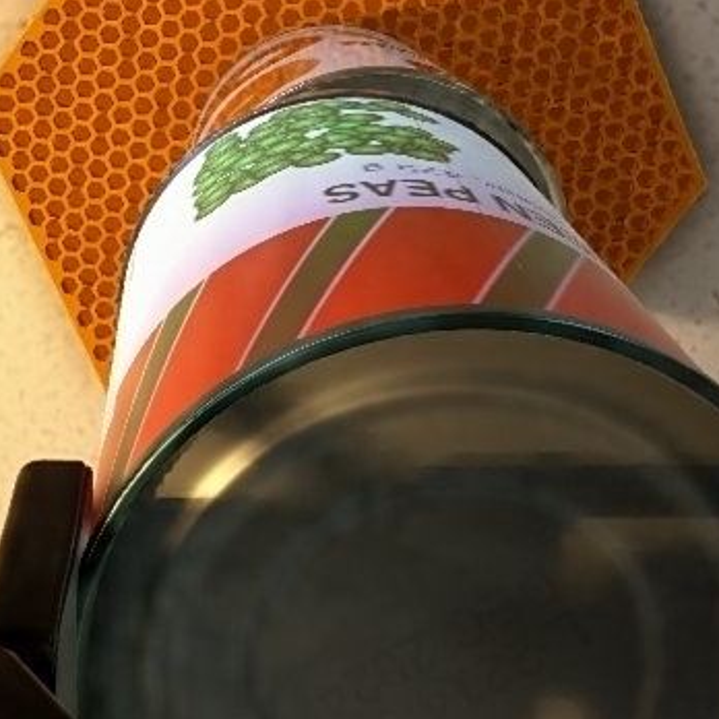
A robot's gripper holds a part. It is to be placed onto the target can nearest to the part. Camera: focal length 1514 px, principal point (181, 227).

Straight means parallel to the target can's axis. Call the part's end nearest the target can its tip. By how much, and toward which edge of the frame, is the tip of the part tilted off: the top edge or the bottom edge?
4° toward the top edge
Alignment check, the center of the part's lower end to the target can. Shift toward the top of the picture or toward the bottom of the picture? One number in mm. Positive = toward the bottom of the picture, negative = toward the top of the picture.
-0.3
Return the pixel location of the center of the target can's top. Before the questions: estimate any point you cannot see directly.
(377, 261)
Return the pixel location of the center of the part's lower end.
(344, 312)
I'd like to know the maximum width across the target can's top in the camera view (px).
391 px
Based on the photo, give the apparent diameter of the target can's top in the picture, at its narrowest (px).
375 px
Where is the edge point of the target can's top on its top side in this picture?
(382, 65)
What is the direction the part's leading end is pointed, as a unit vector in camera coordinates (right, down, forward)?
[0.01, -0.26, 0.96]
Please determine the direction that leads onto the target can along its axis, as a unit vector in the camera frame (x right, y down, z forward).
[0.01, -0.20, 0.98]
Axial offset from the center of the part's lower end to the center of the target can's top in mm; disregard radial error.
Hard to tell when looking along the axis: roughly 32 to 62 mm. A side view would help.
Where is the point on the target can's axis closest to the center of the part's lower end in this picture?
(402, 311)
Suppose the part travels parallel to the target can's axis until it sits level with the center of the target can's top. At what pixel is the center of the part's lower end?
(326, 262)
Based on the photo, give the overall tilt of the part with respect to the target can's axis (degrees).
4°
